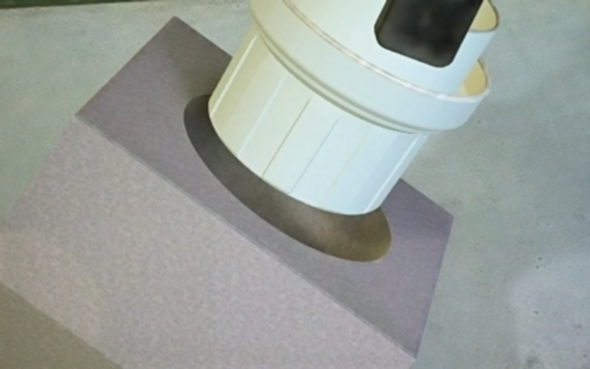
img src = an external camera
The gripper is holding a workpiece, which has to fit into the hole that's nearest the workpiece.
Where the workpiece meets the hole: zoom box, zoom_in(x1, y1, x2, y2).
zoom_in(80, 9, 440, 369)
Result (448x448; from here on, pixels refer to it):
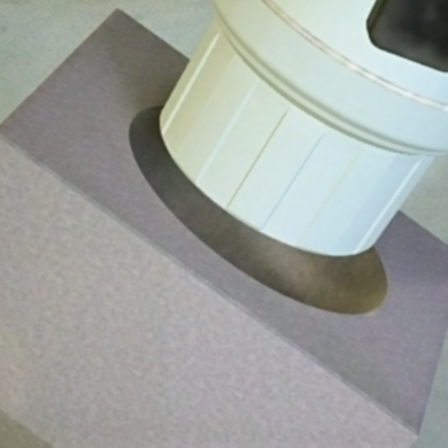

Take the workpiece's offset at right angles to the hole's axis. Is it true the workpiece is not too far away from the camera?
Yes

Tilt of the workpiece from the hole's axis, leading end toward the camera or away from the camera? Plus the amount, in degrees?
away, 2.3°

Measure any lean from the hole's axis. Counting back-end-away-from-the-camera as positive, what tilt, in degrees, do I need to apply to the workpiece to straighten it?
2.3 degrees

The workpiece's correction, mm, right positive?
2.8 mm
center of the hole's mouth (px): (260, 206)
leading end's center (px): (267, 177)
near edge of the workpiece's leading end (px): (235, 220)
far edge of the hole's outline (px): (293, 162)
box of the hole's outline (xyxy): [129, 105, 386, 313]
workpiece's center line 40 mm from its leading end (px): (354, 40)
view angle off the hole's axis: 67.5°

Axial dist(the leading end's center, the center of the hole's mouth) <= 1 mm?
no
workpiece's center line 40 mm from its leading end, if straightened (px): (366, 45)
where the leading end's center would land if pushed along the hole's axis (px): (248, 202)
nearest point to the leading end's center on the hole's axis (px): (279, 182)
